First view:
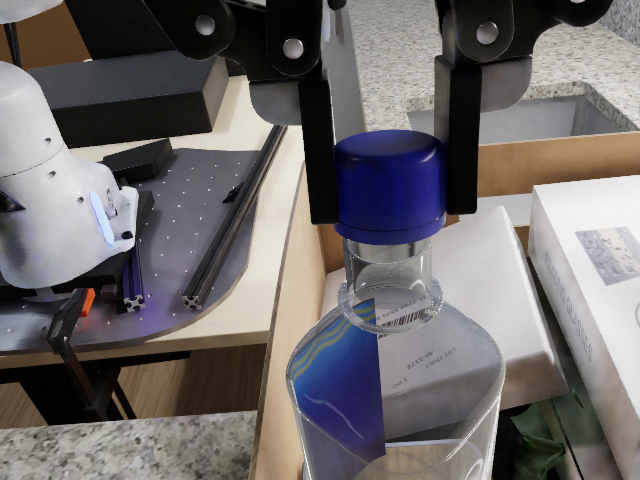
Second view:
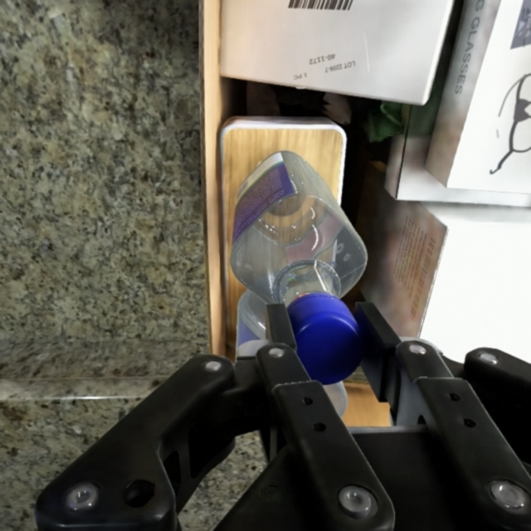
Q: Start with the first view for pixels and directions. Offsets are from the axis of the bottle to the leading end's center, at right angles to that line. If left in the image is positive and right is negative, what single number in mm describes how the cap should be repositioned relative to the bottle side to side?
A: +1 mm
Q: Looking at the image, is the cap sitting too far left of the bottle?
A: No
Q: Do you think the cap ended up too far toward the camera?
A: Yes
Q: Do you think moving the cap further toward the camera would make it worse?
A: Yes
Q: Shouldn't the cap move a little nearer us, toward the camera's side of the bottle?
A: No
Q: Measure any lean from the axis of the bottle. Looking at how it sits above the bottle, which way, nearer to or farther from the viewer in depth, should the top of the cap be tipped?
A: Toward the viewer
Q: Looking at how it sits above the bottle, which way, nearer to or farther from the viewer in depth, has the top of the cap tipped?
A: Away from the viewer
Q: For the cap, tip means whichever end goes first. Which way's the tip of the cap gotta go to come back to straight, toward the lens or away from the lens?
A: Away
